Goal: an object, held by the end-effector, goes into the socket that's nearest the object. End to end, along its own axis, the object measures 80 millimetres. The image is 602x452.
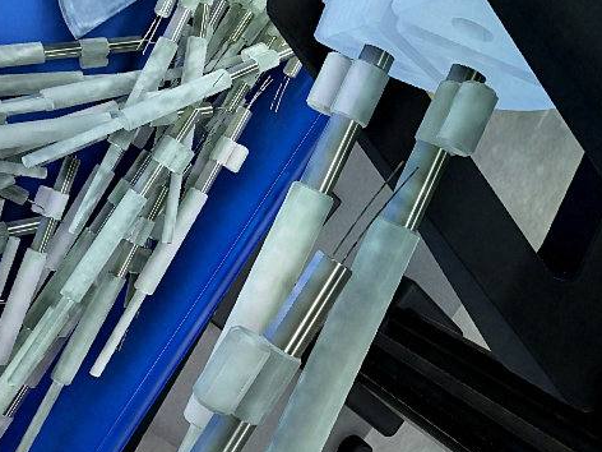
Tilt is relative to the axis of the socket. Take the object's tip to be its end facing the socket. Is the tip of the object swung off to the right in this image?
Yes.
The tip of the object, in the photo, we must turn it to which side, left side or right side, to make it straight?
left
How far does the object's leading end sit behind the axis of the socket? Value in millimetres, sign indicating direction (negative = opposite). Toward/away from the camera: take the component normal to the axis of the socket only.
3.2
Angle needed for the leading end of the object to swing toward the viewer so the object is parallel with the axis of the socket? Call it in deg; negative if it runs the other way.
1.0
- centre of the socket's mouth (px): (473,26)
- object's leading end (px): (410,163)
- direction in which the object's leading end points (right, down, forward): [0.54, -0.84, 0.07]
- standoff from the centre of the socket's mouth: 11.5 mm
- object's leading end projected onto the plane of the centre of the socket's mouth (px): (468,38)
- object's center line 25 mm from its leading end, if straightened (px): (279,443)
